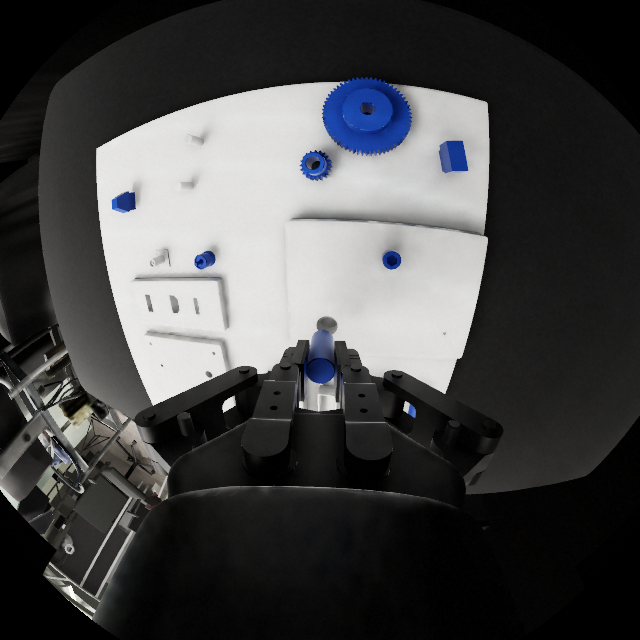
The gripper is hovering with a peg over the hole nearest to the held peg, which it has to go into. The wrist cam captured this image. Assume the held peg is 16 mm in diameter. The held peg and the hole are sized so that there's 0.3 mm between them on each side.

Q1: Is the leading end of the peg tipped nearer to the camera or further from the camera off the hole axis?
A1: further
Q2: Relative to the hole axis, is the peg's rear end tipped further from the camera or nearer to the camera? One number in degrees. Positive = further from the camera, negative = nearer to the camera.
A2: -11
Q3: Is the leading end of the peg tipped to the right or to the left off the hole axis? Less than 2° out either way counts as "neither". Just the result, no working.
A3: left
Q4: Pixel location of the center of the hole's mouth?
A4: (327, 325)
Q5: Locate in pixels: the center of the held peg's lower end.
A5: (322, 340)
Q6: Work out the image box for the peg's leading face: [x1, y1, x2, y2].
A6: [311, 329, 333, 350]
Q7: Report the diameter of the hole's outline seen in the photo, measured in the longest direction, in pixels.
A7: 21 px
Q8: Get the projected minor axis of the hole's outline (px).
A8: 19 px
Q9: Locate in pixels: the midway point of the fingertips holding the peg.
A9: (321, 359)
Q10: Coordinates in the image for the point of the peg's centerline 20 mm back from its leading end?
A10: (321, 350)
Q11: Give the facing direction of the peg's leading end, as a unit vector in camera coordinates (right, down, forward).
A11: [0.03, -0.27, 0.96]
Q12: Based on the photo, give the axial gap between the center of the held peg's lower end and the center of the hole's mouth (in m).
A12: 0.0223 m
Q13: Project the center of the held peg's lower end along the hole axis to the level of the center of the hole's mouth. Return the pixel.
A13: (326, 326)
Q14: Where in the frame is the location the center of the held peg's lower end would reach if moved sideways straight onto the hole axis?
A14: (323, 339)
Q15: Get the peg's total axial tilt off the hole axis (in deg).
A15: 12°
